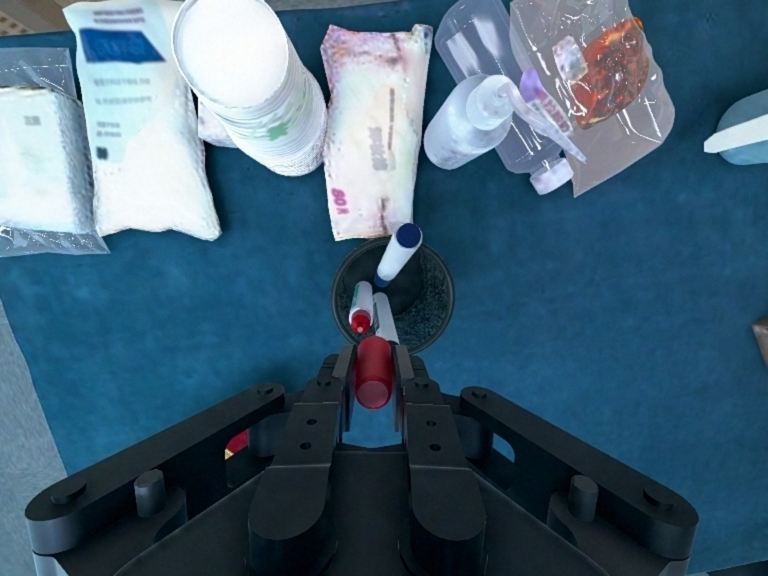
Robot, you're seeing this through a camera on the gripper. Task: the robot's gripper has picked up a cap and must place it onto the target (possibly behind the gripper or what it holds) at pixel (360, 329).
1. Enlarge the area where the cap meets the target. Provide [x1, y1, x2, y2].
[330, 310, 430, 410]
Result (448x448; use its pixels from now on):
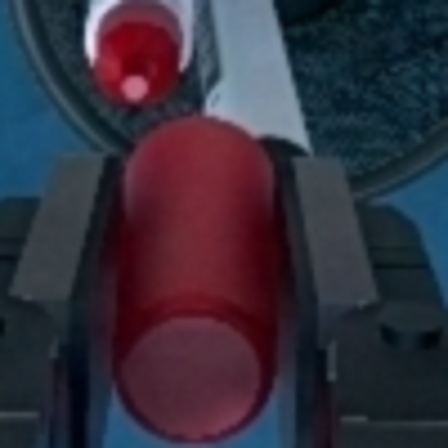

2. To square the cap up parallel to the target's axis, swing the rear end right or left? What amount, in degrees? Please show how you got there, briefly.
Leading end at [199, 187]
30 mm back along its center line: [196, 305]
If it were straight, that would be at [215, 307]
The difference has a component of 19.5 px left
At about 10.47 px/mm, that's 19.5 / 10.47 = 1.9 mm
Its rear end leans asin(1.9 / 30) = 4° that way, so its leading end points right
So: right, 4 deg

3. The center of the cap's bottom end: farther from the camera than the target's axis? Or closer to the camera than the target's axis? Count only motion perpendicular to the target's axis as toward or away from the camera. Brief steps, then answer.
Leading end at [199, 187], target at [135, 87]
Gap along the axis ≈ 28.9 mm
Pushed straight on, it lands at [188, 105]
Its miss has a component of 22.2 px farther from the camera
Scale that way ≈ 7.09 px/mm
Offset = 22.2 / 7.09 = 3.1 mm
So: farther

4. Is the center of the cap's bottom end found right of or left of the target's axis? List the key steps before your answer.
Leading end at [199, 187], target at [135, 87]
Gap along the axis ≈ 28.9 mm
Pushed straight on, it lands at [188, 105]
Its miss has a component of 51.2 px right
Scale that way ≈ 7.44 px/mm
Offset = 51.2 / 7.44 = 6.9 mm
So: right

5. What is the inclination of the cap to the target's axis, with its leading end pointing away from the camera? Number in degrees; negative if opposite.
1

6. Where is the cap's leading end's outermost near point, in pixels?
[194, 114]

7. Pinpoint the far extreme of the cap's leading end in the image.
[205, 258]

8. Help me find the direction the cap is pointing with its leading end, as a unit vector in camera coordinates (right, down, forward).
[-0.02, -0.18, 0.98]
